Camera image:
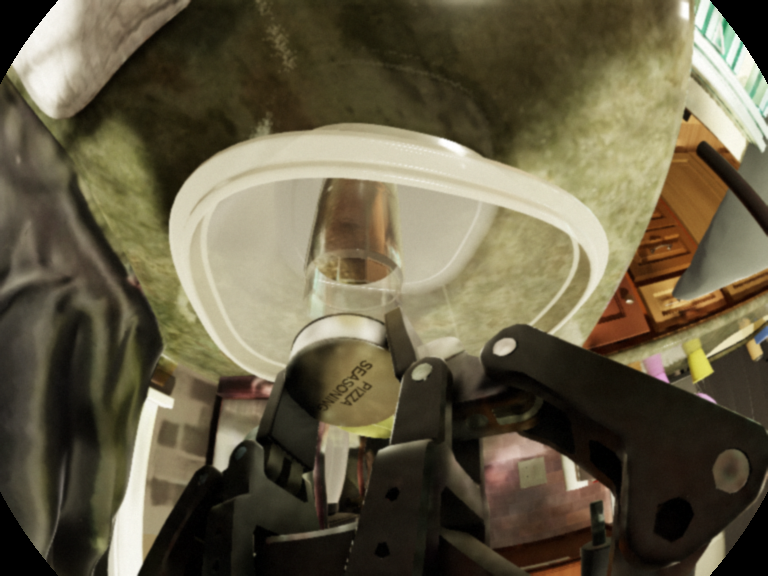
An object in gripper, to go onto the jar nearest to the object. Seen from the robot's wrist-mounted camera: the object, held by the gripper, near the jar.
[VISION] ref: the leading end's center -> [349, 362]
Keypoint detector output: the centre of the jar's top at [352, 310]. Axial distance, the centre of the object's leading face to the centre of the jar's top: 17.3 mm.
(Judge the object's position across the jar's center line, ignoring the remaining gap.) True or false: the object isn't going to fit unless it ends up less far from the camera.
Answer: True
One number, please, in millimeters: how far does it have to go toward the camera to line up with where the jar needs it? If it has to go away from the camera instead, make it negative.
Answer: +9.9 mm
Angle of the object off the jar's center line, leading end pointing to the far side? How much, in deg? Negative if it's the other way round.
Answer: 28
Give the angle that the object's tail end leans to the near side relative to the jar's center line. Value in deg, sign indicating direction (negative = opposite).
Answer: 28
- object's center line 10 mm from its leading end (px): [348, 380]
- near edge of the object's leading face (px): [351, 311]
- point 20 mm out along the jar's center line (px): [350, 359]
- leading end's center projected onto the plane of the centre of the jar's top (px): [350, 323]
